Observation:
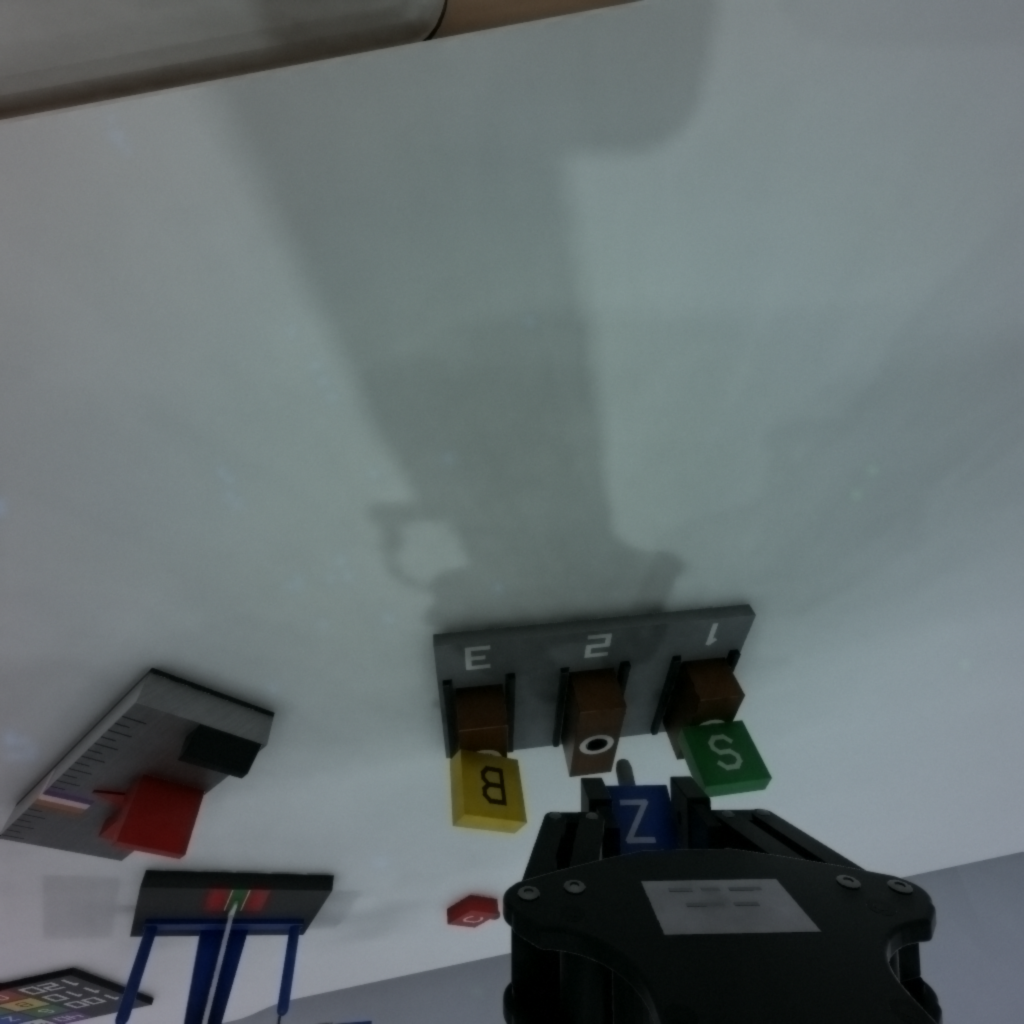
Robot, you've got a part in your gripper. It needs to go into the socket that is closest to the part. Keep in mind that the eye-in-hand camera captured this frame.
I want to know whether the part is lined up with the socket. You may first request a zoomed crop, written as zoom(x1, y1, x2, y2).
zoom(480, 660, 690, 870)
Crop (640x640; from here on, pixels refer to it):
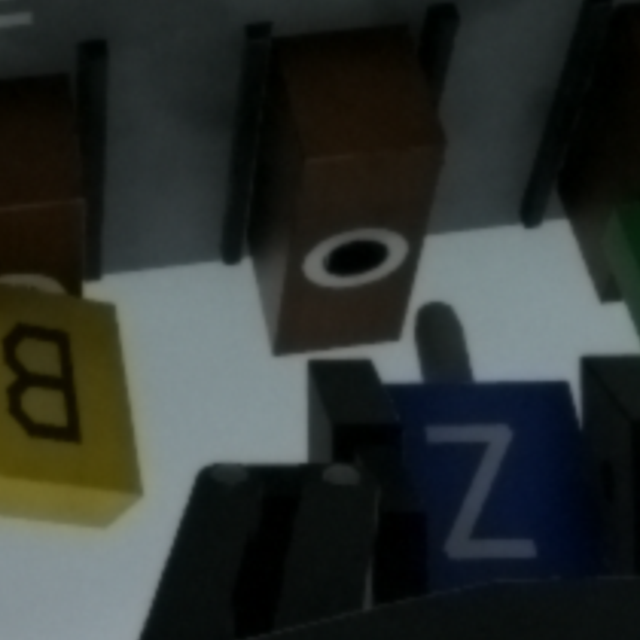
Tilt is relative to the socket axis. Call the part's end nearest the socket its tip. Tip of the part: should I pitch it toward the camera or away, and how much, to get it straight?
Toward, 3°
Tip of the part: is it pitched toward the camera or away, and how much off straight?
Away, 3°
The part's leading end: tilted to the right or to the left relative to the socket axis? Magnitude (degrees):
6° right
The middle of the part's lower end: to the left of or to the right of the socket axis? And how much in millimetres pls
7.7 mm right
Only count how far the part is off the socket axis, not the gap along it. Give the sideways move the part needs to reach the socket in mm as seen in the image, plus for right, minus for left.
-7.7 mm
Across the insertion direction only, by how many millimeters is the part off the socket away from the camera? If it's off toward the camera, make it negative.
-7.4 mm
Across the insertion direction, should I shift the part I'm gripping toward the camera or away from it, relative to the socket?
I should shift it away from the camera.
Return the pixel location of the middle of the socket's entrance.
(355, 258)
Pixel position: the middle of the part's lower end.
(434, 309)
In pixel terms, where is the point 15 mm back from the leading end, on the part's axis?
(458, 435)
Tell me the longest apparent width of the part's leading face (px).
43
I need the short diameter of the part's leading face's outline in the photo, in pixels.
22
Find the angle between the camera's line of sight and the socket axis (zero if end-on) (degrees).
63
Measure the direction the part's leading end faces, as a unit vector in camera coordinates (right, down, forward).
[-0.02, -0.59, 0.81]
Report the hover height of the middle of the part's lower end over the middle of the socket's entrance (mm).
12.6
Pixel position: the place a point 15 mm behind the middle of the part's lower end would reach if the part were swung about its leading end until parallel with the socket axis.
(472, 435)
